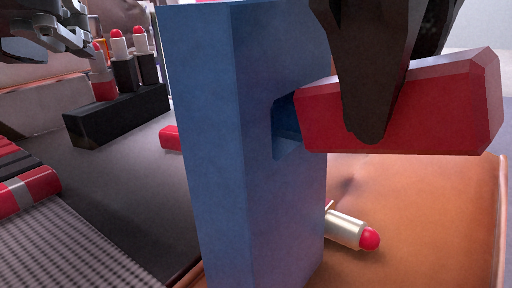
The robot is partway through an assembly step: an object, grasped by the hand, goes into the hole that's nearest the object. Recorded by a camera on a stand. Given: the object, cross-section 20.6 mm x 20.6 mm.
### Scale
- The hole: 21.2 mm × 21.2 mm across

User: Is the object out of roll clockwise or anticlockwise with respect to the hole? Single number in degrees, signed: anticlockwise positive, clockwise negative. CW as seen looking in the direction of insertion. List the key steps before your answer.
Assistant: Across its leading end, its midline runs from (311, 83) to (324, 143)
Matched to the hole, that would run from (310, 83) to (325, 143)
So it's rolled about 1° clockwise
Final answer: -1
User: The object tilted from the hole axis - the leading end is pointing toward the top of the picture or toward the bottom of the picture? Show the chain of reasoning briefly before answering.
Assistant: Leading end at (318, 114)
30 mm back along its center line: (415, 105)
If it were straight, that would be at (418, 132)
The difference has a component of 25.0 px toward the top of the picture
At about 3.87 px/mm, that's 25.0 / 3.87 = 6.5 mm
Its back end leans asin(6.5 / 30) = 13° that way, so its leading end points toward the bottom of the picture
Final answer: down
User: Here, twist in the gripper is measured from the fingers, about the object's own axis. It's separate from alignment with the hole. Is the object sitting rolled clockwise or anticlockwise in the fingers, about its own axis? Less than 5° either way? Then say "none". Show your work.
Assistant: Across its leading end, its midline runs from (311, 83) to (324, 143)
Square in the fingers, that would run from (310, 83) to (325, 143)
So it's rolled about 2° clockwise
Final answer: none
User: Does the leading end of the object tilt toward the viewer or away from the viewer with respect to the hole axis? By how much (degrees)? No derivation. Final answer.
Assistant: 12° away
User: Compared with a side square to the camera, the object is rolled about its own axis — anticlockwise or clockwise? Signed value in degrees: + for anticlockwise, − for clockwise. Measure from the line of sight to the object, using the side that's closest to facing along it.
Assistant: 14
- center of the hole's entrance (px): (289, 123)
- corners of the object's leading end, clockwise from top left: (291, 91), (328, 76), (340, 133), (306, 155)
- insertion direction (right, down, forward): [-0.79, -0.22, 0.57]
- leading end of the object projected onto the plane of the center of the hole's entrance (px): (295, 110)
